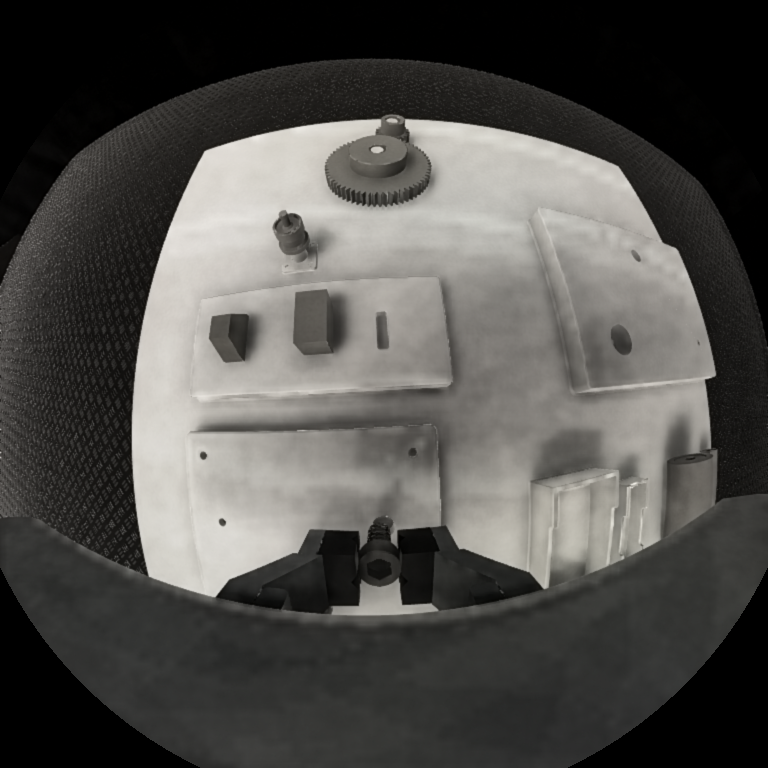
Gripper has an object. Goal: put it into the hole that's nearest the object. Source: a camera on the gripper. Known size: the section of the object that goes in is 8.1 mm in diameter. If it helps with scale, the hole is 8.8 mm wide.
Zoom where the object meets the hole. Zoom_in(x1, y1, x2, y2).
zoom_in(330, 470, 430, 570)
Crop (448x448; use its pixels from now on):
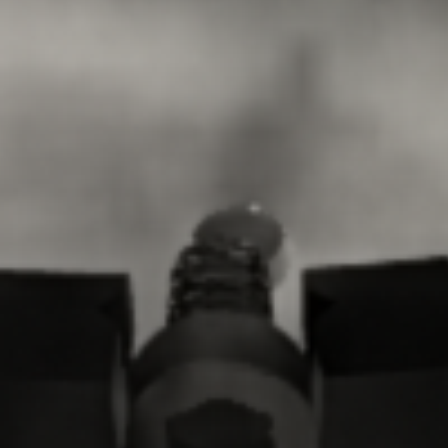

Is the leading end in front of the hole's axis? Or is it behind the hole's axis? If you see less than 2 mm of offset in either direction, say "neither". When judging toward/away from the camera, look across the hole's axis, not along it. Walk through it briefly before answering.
Leading end at (220, 276), hole at (239, 255)
Gap along the axis ≈ 6.4 mm
Pushed straight in, it lands at (220, 254)
Its miss has a component of 1.0 px toward the viewer
Scale that way ≈ 10.54 px/mm
Offset = 1.0 / 10.54 = 0.1 mm
Answer: neither

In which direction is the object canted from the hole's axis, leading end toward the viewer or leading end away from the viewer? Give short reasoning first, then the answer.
Leading end at (220, 276)
20 mm back along its center line: (220, 386)
If it were straight, that would be at (218, 365)
The difference has a component of 21.7 px away from the viewer
At about 12.84 px/mm, that's 21.7 / 12.84 = 1.7 mm
Its rear end leans asin(1.7 / 20) = 5° that way, so its leading end points toward the viewer
Answer: toward

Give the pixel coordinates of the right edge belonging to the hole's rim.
(290, 255)

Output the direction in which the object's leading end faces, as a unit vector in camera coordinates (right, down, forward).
[-0.02, 0.10, 1.00]

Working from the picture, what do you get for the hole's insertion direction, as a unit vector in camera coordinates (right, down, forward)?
[-0.01, 0.18, 0.98]

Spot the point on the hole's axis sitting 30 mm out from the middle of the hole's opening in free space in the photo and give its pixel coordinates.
(243, 386)

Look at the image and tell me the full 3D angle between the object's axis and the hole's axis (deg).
5°
